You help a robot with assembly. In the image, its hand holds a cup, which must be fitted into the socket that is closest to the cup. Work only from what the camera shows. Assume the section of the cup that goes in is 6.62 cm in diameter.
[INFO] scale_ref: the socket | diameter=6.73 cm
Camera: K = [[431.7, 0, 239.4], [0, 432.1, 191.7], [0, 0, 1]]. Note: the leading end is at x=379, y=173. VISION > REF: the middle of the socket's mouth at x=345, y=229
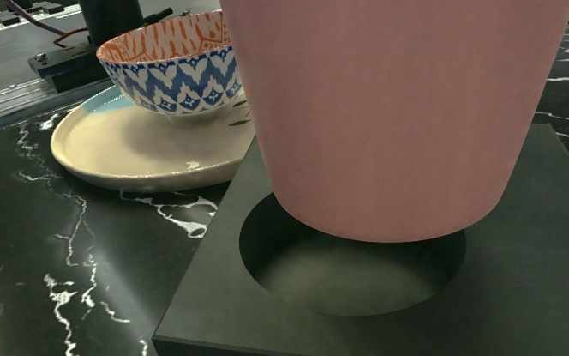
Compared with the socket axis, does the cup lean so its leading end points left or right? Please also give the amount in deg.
0°
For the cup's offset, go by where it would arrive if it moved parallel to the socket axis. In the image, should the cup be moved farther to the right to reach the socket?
No
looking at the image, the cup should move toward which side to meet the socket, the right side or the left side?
the left side
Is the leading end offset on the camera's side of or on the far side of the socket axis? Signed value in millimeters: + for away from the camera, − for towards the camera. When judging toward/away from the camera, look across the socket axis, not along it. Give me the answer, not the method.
-0.1
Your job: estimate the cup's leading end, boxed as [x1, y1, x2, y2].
[272, 125, 503, 244]
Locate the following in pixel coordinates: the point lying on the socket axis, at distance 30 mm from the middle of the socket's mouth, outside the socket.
x=342, y=144
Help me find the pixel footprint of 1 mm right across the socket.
3.3
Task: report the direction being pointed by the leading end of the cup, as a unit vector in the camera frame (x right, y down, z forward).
[0.16, 0.82, 0.54]
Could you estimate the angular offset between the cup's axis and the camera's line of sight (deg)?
58
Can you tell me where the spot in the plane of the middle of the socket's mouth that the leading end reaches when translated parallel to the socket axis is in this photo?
x=378, y=229
